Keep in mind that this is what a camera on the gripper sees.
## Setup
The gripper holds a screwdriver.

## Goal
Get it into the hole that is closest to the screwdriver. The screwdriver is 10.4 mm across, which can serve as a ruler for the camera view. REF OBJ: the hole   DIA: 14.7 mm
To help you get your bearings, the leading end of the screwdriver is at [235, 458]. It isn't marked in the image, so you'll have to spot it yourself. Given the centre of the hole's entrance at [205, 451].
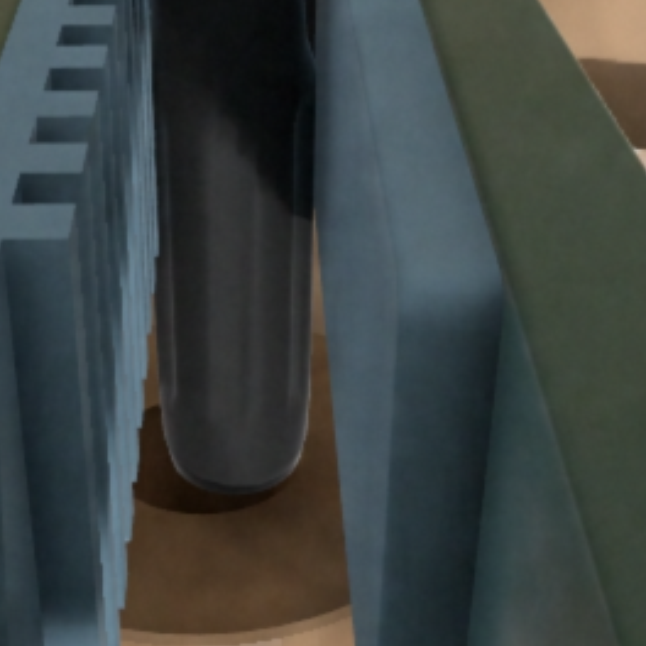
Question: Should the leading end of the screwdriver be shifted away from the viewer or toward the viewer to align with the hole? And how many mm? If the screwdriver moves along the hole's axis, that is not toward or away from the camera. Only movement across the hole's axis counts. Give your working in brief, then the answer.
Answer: Leading end at [235, 458], hole at [205, 451]
Gap along the axis ≈ 2.5 mm
Pushed straight in, it lands at [236, 487]
Its miss has a component of 36.9 px toward the viewer
Scale that way ≈ 8.29 px/mm
Offset = 36.9 / 8.29 = 4.5 mm
Answer: away, 4.5 mm
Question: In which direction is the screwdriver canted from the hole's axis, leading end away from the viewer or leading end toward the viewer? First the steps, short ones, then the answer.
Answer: If it were straight, the screwdriver would be seen about 54° from end-on
It's seen about 47° from end-on
Its rear end leans 54 - 47 = 7° toward the viewer, so its leading end points away from the viewer
Answer: away
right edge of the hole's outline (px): [304, 448]
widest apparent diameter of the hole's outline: 198 px
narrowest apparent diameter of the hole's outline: 118 px
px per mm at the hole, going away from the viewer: 8.0
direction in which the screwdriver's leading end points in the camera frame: [0.02, 0.85, 0.52]
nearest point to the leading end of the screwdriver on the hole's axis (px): [204, 423]
